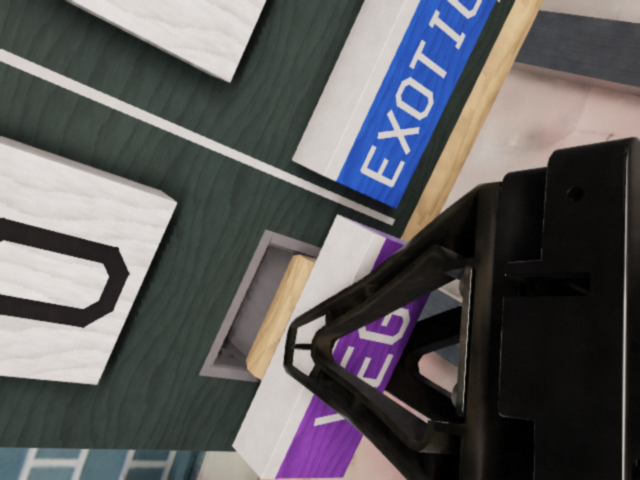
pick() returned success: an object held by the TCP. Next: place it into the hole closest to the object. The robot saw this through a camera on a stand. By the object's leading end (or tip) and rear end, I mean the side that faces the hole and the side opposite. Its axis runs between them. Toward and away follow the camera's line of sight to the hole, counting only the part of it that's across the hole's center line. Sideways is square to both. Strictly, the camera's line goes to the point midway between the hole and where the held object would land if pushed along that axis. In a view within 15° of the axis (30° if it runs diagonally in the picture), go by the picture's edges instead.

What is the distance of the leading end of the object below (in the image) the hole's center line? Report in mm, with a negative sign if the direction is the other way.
-3.9
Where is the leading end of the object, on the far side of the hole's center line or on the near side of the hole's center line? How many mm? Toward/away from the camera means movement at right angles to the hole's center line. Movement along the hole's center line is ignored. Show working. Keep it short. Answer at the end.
Leading end at [286, 311], hole at [265, 310]
Gap along the axis ≈ 2.2 mm
Pushed straight in, it lands at [282, 308]
Its miss has a component of 12.4 px to the far side
Scale that way ≈ 2.19 px/mm
Offset = 12.4 / 2.19 = 5.7 mm
So: 5.7 mm to the far side
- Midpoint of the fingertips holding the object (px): [335, 356]
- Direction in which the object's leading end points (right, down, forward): [-0.60, -0.35, 0.72]
